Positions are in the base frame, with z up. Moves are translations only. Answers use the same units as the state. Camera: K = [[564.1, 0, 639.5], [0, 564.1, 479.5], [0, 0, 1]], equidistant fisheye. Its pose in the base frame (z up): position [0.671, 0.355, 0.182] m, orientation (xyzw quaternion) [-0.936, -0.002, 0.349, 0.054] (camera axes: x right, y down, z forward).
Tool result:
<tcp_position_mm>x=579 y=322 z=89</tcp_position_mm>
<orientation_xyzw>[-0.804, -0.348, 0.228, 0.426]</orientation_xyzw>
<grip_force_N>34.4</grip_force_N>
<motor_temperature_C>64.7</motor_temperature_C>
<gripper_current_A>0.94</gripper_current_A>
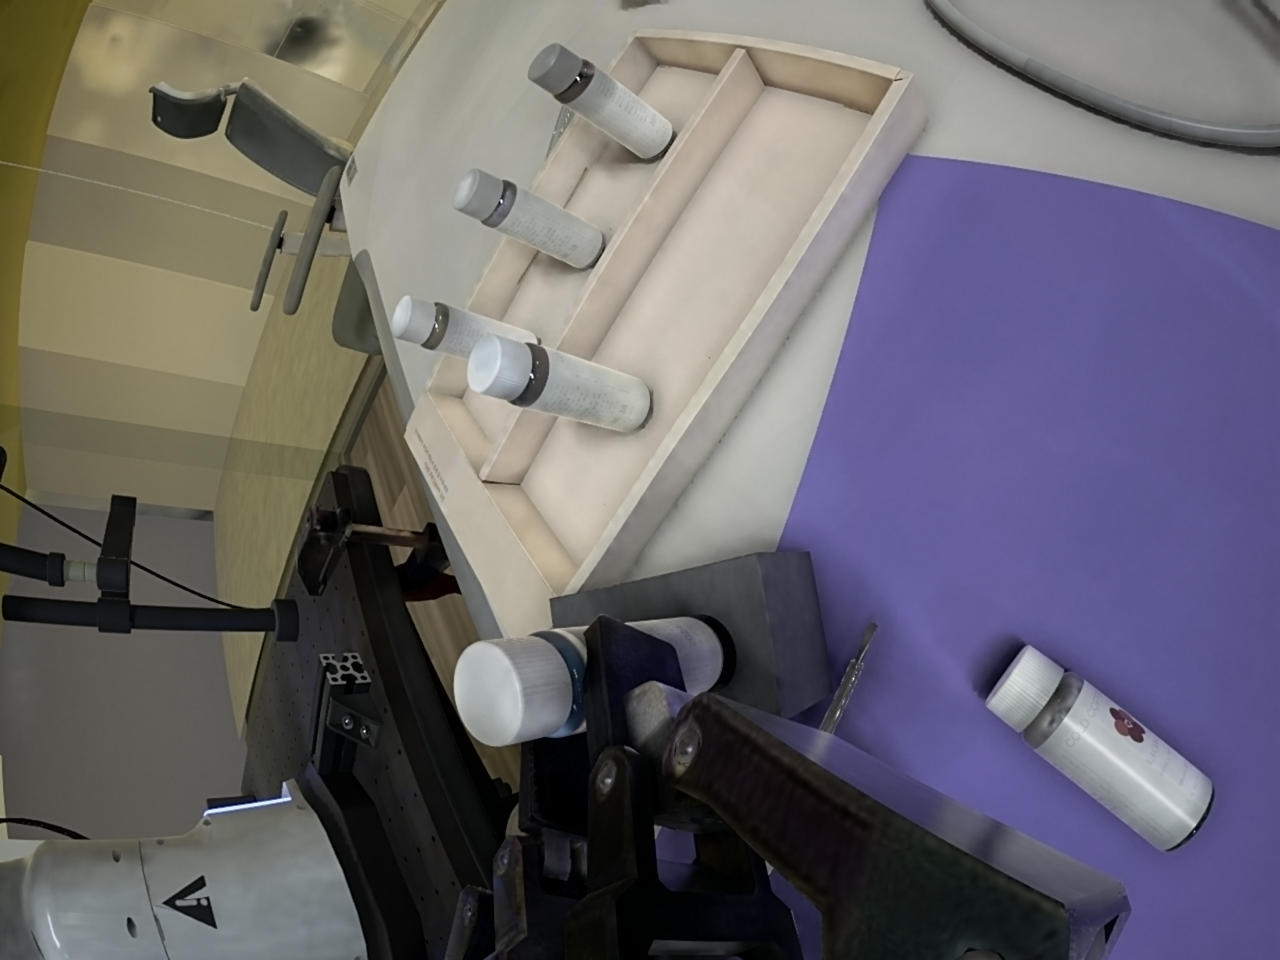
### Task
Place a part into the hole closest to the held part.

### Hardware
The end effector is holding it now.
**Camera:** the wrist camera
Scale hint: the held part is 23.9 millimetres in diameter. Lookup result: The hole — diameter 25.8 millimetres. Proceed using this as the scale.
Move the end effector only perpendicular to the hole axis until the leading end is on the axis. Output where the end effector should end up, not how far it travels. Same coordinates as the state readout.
x=579 y=321 z=89
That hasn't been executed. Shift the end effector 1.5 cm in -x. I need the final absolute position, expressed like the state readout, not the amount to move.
x=564 y=322 z=89
